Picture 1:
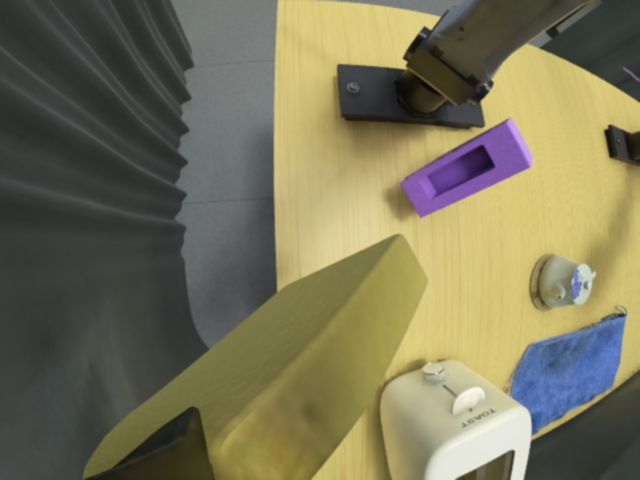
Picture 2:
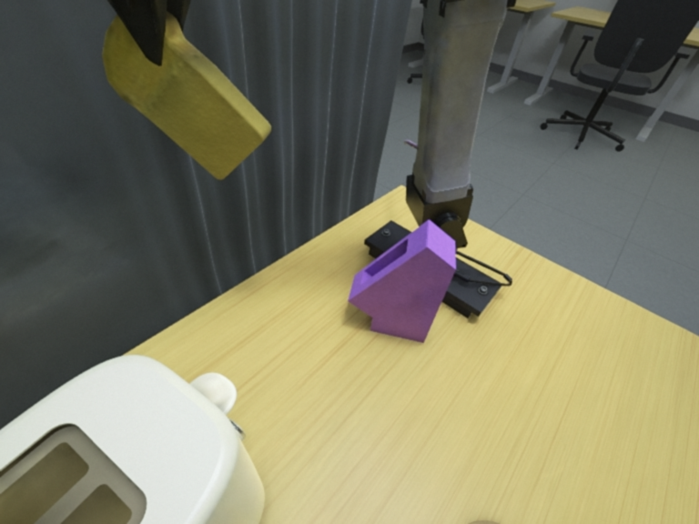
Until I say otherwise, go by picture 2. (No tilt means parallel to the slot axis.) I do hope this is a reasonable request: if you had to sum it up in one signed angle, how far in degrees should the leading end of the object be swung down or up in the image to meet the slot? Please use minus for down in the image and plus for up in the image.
+8°
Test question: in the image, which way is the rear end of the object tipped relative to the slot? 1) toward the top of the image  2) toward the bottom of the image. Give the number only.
1
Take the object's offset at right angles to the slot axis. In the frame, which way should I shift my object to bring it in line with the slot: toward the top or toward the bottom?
bottom
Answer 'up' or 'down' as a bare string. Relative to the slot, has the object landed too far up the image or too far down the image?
up
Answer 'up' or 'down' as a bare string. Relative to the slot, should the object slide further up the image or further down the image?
down
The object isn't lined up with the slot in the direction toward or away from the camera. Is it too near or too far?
Too near
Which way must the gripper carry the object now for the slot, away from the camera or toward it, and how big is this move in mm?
Away from the camera, 5.3 mm.
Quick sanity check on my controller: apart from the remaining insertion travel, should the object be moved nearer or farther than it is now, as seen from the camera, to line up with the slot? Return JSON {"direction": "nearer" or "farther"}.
{"direction": "farther"}
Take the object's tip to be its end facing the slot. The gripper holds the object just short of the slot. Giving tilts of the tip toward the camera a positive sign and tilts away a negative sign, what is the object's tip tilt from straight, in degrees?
-8°
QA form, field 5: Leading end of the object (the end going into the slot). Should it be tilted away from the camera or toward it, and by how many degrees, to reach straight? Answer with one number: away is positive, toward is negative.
-8°
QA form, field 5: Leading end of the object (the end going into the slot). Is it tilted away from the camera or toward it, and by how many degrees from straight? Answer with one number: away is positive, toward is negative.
8°
